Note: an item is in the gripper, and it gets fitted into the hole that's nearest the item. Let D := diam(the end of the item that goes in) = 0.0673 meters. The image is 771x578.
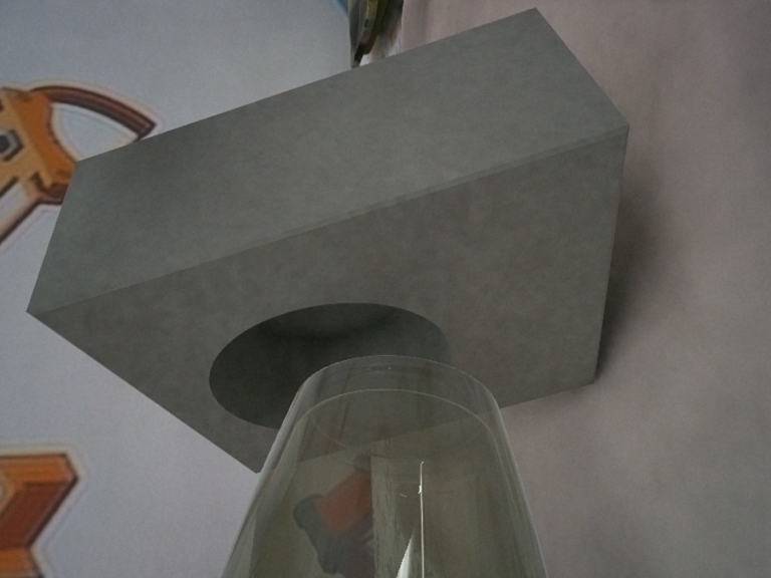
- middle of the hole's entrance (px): [335, 377]
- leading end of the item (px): [396, 414]
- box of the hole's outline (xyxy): [209, 302, 451, 431]
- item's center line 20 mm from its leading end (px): [391, 487]
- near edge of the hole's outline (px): [318, 305]
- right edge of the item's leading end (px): [499, 417]
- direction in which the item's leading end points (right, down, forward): [0.07, -0.72, 0.69]
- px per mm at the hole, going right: 3.4
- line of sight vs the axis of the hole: 59.8°
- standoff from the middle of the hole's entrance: 17 mm
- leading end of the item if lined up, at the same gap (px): [341, 432]
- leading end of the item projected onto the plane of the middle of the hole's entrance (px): [385, 359]
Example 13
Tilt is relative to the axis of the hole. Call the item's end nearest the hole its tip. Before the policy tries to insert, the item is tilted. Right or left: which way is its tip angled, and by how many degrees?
Right, 13.2 degrees
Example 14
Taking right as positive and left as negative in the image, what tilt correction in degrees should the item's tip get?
-13.2°
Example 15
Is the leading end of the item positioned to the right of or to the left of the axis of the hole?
right
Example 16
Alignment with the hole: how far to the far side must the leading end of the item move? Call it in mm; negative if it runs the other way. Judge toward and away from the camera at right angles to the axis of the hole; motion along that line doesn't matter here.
6
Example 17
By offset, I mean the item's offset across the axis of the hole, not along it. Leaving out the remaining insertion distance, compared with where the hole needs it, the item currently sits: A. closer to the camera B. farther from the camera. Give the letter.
A
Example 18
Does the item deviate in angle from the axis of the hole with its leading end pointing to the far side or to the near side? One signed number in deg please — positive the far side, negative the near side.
5.5
